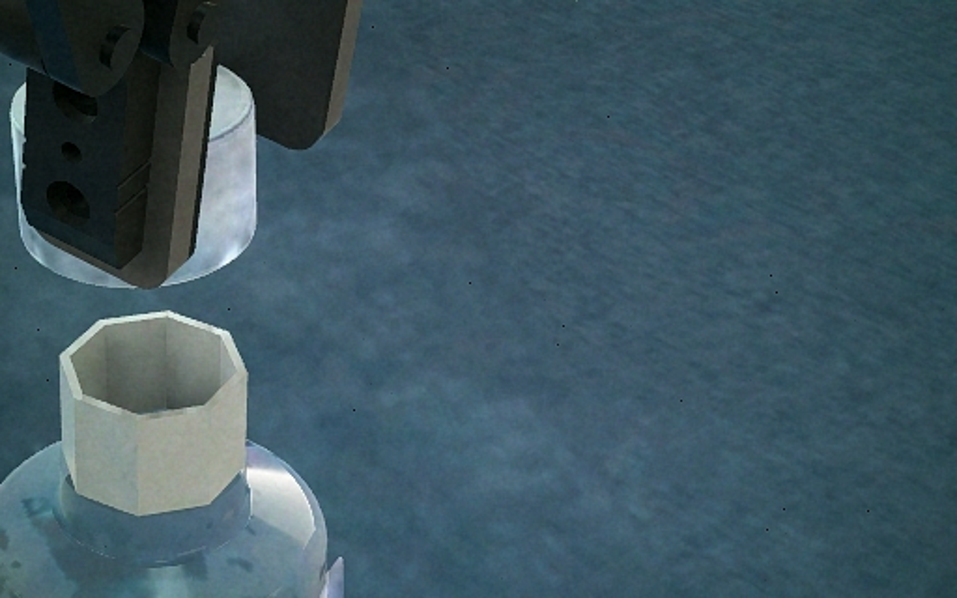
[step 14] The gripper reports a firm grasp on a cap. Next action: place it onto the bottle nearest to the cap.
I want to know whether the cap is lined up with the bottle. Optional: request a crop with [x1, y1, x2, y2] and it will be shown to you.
[0, 80, 400, 480]
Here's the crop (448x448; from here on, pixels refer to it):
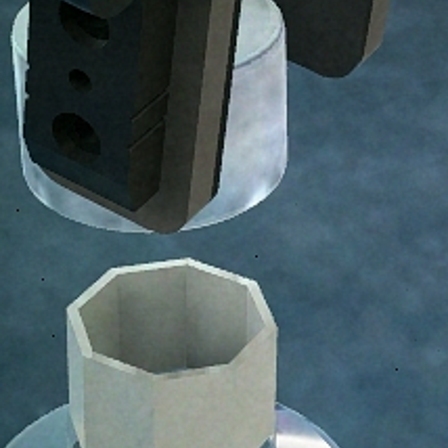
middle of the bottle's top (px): (172, 316)
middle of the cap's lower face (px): (156, 170)
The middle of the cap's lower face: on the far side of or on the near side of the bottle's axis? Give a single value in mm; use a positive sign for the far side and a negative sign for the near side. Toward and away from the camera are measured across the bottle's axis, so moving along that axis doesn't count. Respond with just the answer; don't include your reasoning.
+2.6
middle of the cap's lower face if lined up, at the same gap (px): (173, 181)
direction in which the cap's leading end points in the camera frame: [-0.04, 0.85, 0.52]
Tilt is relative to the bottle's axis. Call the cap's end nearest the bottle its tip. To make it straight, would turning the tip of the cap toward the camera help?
No
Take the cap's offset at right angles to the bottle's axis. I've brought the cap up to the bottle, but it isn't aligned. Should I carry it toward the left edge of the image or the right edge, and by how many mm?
The right edge, 2.1 mm
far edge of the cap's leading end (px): (157, 109)
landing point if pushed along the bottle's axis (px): (156, 304)
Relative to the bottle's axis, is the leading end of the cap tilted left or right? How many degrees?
right, 3°
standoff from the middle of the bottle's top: 21.2 mm
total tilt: 5°
